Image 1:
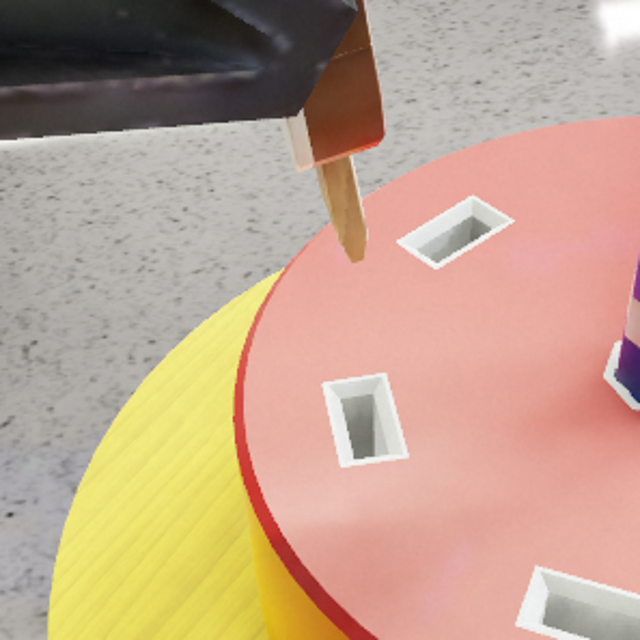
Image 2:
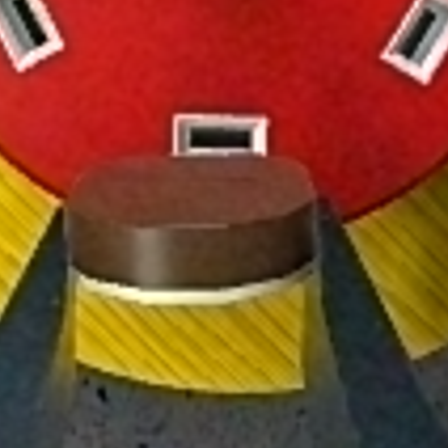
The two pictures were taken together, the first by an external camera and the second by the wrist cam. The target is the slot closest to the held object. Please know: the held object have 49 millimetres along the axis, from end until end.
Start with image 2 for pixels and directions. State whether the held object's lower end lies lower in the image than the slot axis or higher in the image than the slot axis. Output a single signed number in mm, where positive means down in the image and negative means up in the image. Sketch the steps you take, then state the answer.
Leading end at [203, 158], slot at [220, 142]
Gap along the axis ≈ 26.6 mm
Pushed straight in, it lands at [206, 145]
Its miss has a component of 3.2 px down in the image
Scale that way ≈ 6.56 px/mm
Offset = 3.2 / 6.56 = 0.5 mm
=> 0.5
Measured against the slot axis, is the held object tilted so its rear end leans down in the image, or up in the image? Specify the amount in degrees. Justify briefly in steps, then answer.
Leading end at [203, 158]
30 mm back along its center line: [193, 215]
If it were straight, that would be at [198, 177]
The difference has a component of 38.3 px down in the image
At about 9.09 px/mm, that's 38.3 / 9.09 = 4.2 mm
Its rear end leans asin(4.2 / 30) = 8° that way, so its leading end points up in the image
=> 8 deg down
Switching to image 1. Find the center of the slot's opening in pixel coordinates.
[363, 418]
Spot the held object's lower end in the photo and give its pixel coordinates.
[350, 241]
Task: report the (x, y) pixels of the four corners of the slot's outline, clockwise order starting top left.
[331, 387], [378, 380], [397, 452], [348, 459]
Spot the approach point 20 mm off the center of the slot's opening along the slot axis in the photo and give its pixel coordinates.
[360, 299]
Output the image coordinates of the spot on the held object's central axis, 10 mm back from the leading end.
[333, 167]
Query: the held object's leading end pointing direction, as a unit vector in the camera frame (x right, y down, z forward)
[0.34, 0.61, 0.72]
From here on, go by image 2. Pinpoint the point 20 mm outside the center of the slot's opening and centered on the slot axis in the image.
[219, 151]
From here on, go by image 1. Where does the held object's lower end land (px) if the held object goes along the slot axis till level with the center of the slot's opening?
[356, 406]
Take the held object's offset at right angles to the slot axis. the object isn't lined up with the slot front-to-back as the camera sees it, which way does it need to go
forward, toward the camera
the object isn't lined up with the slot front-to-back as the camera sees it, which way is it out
back, away from the camera
